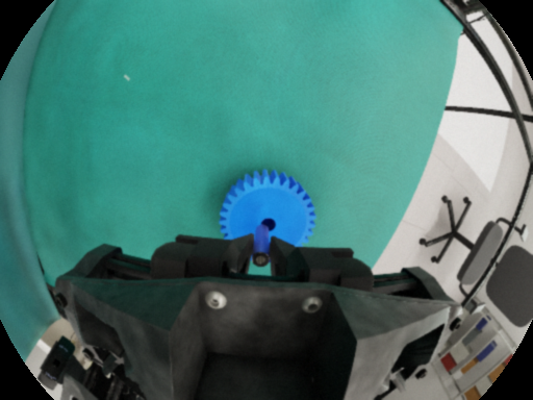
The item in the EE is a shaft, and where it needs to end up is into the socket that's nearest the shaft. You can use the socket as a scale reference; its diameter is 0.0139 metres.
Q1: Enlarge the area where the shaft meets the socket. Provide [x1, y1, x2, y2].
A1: [220, 180, 330, 290]
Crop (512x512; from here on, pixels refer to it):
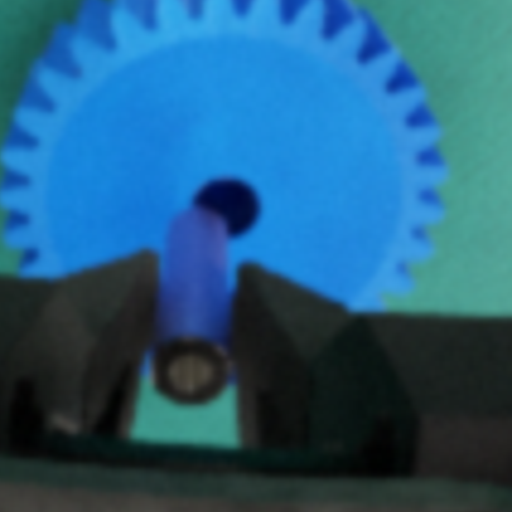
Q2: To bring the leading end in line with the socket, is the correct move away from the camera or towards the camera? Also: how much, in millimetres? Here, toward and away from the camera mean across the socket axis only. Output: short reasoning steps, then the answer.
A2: Leading end at (197, 234), socket at (225, 209)
Gap along the axis ≈ 14.6 mm
Pushed straight in, it lands at (195, 200)
Its miss has a component of 11.4 px towards the camera
Scale that way ≈ 4.19 px/mm
Offset = 11.4 / 4.19 = 2.7 mm
Answer: 2.7 mm away
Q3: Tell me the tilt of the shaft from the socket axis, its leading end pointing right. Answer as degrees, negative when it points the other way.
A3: +2
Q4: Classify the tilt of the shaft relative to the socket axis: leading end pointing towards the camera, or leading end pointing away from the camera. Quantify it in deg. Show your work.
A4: Leading end at (197, 234)
50 mm back along its center line: (190, 361)
If it were straight, that would be at (208, 398)
The difference has a component of 36.4 px towards the camera
At about 5.19 px/mm, that's 36.4 / 5.19 = 7.0 mm
Its tail end leans asin(7.0 / 50) = 8° that way, so its leading end points away from the camera
Answer: 8° away
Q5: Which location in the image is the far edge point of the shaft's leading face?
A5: (200, 263)
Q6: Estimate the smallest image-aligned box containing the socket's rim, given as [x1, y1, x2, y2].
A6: [192, 179, 258, 237]
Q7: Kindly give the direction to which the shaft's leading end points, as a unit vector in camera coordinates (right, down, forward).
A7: [0.00, -0.23, 0.97]
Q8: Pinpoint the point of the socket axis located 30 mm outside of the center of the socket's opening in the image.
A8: (235, 286)
